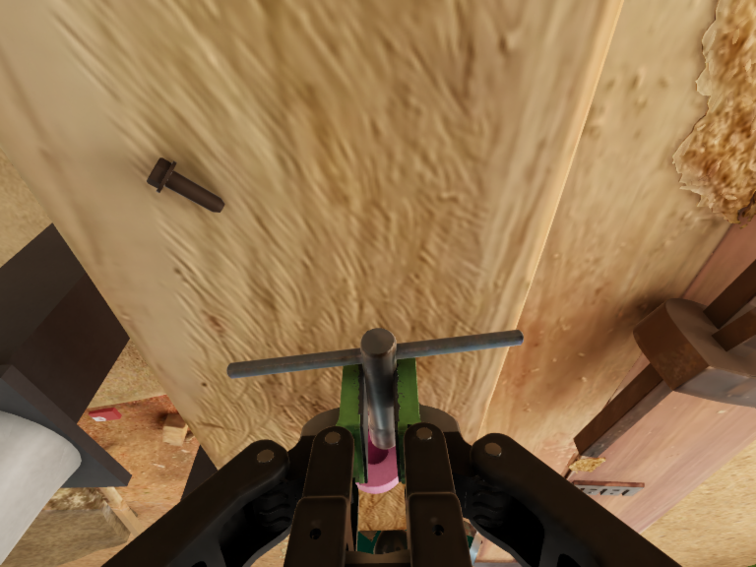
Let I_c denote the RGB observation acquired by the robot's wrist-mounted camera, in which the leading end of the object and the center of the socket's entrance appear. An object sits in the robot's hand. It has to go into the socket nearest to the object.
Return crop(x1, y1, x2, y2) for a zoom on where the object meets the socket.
crop(340, 380, 460, 500)
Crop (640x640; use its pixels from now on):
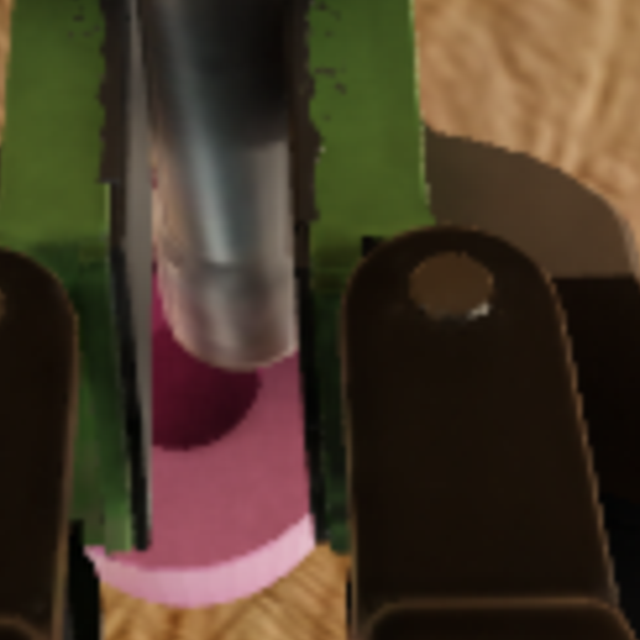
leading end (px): (241, 294)
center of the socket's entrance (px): (180, 358)
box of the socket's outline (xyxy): [95, 270, 264, 450]
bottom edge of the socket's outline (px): (179, 450)
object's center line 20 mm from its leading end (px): (233, 193)
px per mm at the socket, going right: 10.9
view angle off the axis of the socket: 11°
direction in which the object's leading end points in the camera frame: [0.05, 0.71, 0.71]
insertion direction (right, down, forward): [0.02, 0.55, 0.84]
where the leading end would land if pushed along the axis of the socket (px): (241, 302)
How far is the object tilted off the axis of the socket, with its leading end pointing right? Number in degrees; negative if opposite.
1
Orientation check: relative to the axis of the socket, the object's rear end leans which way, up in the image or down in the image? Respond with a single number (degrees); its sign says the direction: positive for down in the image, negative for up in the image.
-12
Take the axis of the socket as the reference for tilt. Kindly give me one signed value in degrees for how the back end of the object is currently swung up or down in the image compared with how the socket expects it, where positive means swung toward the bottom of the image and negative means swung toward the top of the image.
-12°
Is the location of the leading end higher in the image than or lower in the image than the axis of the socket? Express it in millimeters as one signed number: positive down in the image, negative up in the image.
-4.9
